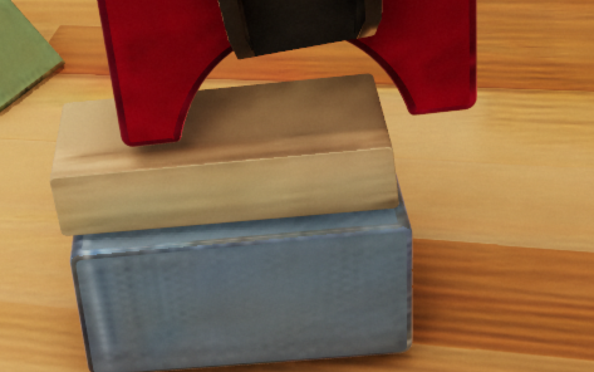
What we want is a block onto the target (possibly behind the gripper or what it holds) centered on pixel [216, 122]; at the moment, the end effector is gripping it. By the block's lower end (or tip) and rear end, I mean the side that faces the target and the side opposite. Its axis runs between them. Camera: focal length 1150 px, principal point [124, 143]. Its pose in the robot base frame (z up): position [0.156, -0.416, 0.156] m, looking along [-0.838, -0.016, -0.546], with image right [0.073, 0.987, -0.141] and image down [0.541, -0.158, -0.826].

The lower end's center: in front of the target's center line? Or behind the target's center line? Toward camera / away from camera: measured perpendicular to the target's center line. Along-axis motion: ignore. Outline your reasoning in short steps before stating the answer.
Lower end at [290, 94], target at [216, 122]
Gap along the axis ≈ 1.8 mm
Pushed straight on, it lands at [291, 103]
Its miss has a component of 11.8 px away from the viewer
Scale that way ≈ 2.97 px/mm
Offset = 11.8 / 2.97 = 4.0 mm
Final answer: Behind
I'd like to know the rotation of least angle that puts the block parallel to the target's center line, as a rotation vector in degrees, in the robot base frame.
[0, 6, 0]
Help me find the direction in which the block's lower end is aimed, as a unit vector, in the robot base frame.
[0.10, 0.00, -1.00]
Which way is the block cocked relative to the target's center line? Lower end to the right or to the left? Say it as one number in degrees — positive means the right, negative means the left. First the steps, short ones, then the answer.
Lower end at [290, 94]
10 mm back along its center line: [285, 44]
If it were straight, that would be at [286, 46]
The difference has a component of 0.7 px to the left
At about 5.73 px/mm, that's 0.7 / 5.73 = 0.1 mm
Its rear end leans asin(0.1 / 10) = 1° that way, so its lower end points to the right
Final answer: 1
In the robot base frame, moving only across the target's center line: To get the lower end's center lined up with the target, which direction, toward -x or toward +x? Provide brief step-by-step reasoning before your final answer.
Move to the right ≈ -13.7 mm, along [0.12, 0.99, 0.00]
Move away from the viewer ≈ -4.0 mm, along [-0.99, 0.12, 0.00]
x: -13.7 × 0.12 + -4.0 × -0.99 = 2.3 mm
Final answer: +x
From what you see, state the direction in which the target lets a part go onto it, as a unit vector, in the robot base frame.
[0.00, 0.00, -1.00]
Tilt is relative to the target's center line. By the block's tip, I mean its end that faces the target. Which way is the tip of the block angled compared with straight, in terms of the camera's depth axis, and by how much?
Toward the camera, 6°
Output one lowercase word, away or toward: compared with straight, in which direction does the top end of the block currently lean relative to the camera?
away
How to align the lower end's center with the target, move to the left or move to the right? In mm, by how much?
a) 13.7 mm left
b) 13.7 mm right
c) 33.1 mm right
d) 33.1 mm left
a
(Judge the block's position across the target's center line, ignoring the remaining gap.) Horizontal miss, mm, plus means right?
13.7 mm
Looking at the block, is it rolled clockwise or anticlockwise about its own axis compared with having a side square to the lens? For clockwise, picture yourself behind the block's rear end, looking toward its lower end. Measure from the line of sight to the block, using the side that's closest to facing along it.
Anticlockwise
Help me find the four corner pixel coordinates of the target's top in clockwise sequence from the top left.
[60, 100], [374, 69], [395, 147], [46, 179]
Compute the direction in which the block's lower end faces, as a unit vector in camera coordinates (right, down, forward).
[0.15, 0.87, 0.46]
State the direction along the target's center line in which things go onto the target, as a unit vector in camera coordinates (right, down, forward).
[0.14, 0.83, 0.55]
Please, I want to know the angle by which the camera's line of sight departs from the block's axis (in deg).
64
